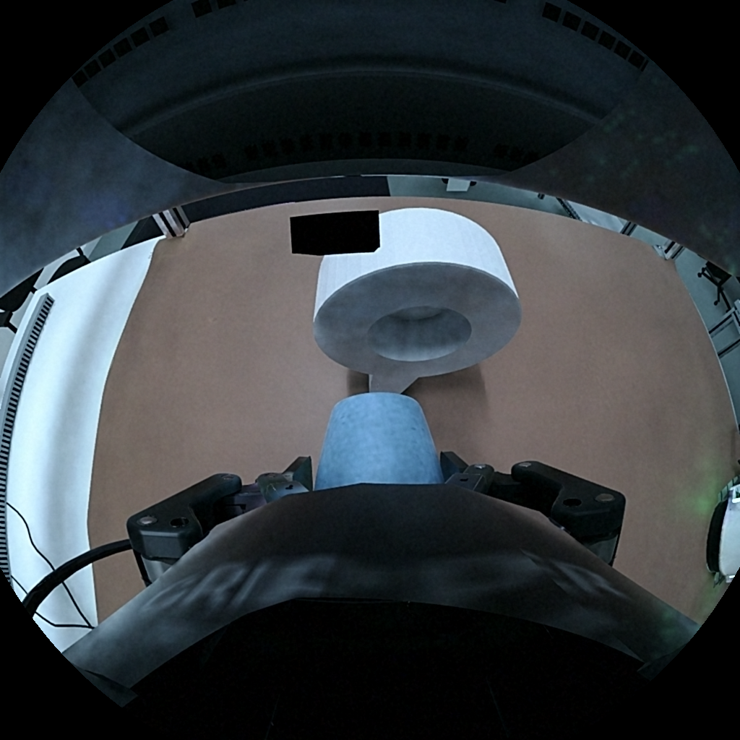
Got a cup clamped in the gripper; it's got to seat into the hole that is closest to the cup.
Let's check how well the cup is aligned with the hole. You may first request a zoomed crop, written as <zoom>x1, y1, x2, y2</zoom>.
<zoom>220, 250, 530, 560</zoom>
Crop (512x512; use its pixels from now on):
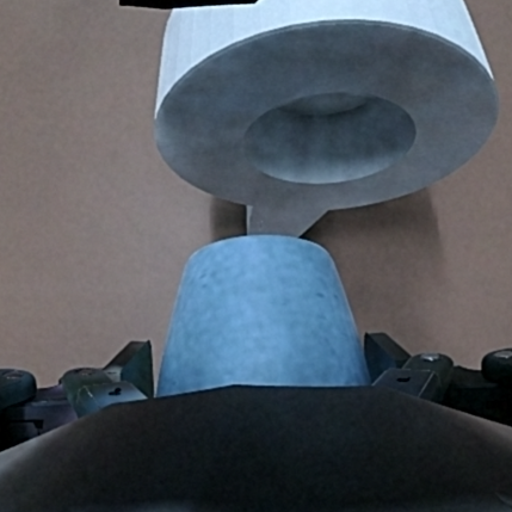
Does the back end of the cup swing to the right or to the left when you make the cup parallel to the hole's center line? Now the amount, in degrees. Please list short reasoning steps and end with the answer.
Leading end at (259, 265)
30 mm back along its center line: (262, 346)
If it were straight, that would be at (260, 348)
The difference has a component of 2.5 px to the right
At about 2.93 px/mm, that's 2.5 / 2.93 = 0.9 mm
Its back end leans asin(0.9 / 30) = 2° that way, so its leading end points to the left
So: Left, 2 degrees
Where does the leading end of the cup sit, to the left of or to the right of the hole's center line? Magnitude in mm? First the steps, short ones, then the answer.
Leading end at (259, 265), hole at (329, 144)
Gap along the axis ≈ 49.3 mm
Pushed straight in, it lands at (256, 147)
Its miss has a component of 73.7 px to the left
Scale that way ≈ 2.48 px/mm
Offset = 73.7 / 2.48 = 29.7 mm
So: Left, 29.7 mm
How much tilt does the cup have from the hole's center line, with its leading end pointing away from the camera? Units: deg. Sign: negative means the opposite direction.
7
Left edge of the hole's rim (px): (242, 150)
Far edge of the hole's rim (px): (327, 183)
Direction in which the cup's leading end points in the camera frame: [-0.03, -0.85, 0.52]
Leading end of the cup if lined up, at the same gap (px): (341, 262)
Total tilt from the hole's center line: 7 degrees
